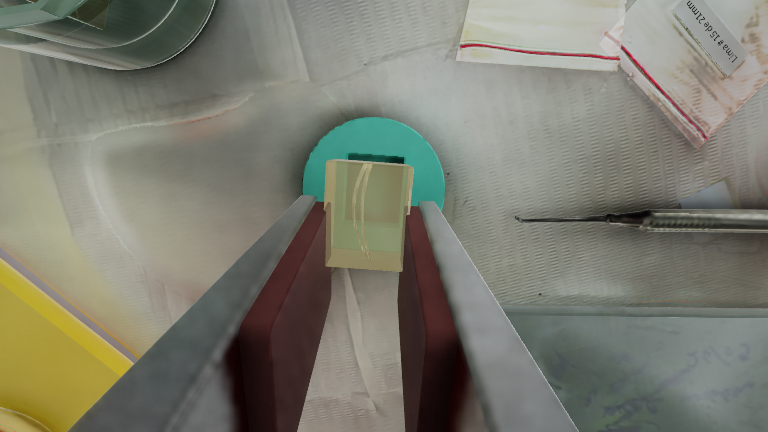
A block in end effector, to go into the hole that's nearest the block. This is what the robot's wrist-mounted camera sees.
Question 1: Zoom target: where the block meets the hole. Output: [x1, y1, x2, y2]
[260, 130, 430, 300]
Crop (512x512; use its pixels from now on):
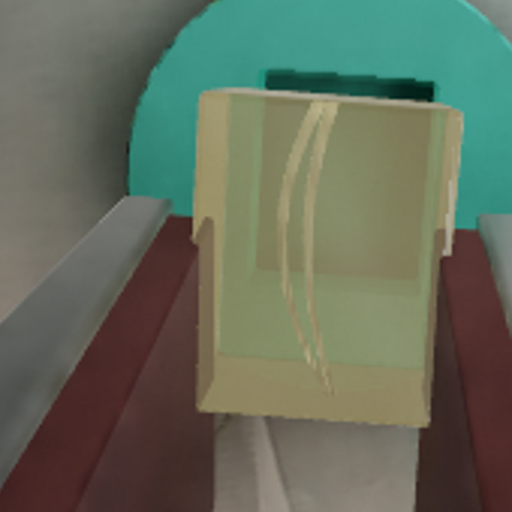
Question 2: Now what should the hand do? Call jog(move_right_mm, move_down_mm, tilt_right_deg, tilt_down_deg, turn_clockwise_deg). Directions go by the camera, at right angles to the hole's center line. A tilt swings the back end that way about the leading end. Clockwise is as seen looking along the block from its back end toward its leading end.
jog(-0.1, 0.2, 0, 1, 0)
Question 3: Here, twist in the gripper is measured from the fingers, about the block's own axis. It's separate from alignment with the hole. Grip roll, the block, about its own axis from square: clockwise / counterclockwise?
Clockwise
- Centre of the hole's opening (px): (341, 185)
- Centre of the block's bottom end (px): (329, 231)
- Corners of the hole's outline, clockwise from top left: (257, 67), (439, 81), (420, 297), (246, 285)
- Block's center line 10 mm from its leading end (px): (323, 254)
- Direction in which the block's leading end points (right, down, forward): [0.00, -0.17, 0.98]
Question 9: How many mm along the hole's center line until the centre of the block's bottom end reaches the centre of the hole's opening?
Unclear from nearly end-on: probably 21 to 33 mm. A side view would settle it.
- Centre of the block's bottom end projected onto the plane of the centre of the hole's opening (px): (341, 183)
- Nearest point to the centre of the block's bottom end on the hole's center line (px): (328, 234)
